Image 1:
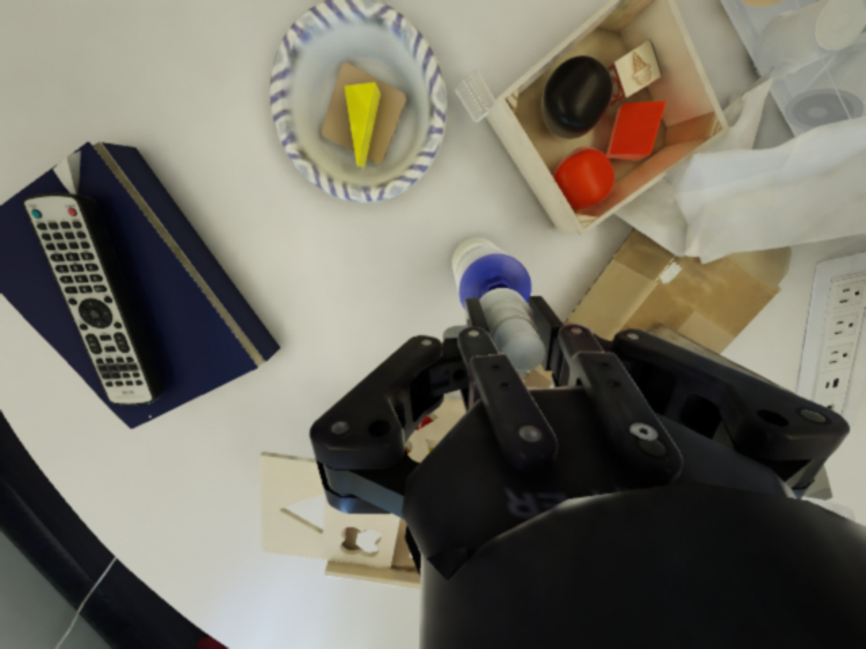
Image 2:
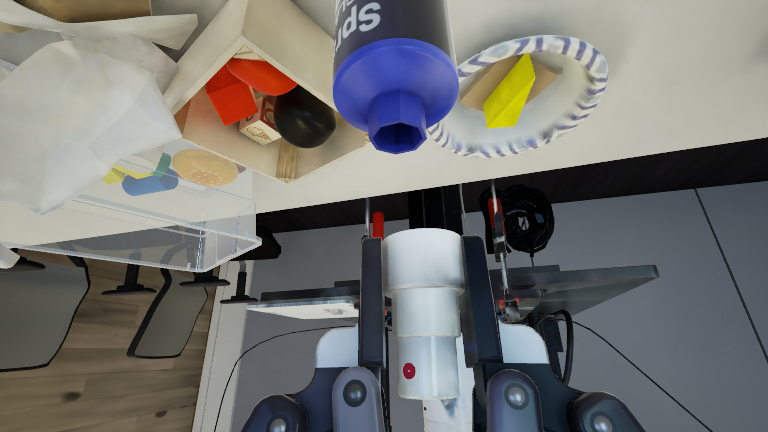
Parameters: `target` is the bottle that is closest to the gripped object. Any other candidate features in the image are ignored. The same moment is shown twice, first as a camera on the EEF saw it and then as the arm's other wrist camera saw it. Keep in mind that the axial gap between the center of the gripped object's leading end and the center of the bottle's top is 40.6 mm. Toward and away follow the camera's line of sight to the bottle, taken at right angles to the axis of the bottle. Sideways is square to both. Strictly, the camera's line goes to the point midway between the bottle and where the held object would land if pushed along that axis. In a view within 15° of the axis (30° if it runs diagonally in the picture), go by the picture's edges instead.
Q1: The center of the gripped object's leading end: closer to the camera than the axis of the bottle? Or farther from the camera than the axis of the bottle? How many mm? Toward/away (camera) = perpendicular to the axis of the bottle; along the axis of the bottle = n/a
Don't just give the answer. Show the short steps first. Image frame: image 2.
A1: Image 2: leading end at (421, 241), bottle at (398, 138)
Image 1: leading end at (500, 313), bottle at (499, 297)
Let g be the gap along the axis, d the offset away from image 2's camera, and s the offset to the right in image 2
s ≈ 6.4 mm
In image 2 it looks 35.0 mm out along the axis: 0.81 g + 0.58 d - 0.02 s = 35.0
In image 1 it looks 7.2 mm out along the axis: 0.32 g - 0.83 d - 0.46 s = 7.2
Solving: g = 40.8 mm, d = 3.5 mm
So: 3.5 mm farther
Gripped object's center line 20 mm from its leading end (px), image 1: (508, 327)
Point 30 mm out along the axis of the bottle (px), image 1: (508, 312)
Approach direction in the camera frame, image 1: [0.01, -0.35, 0.94]
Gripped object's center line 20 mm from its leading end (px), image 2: (425, 301)
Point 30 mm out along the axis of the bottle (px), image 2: (401, 210)
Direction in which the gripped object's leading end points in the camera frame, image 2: [-0.01, -0.92, 0.40]
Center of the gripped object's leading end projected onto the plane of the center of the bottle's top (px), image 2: (414, 143)
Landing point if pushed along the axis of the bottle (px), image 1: (489, 293)
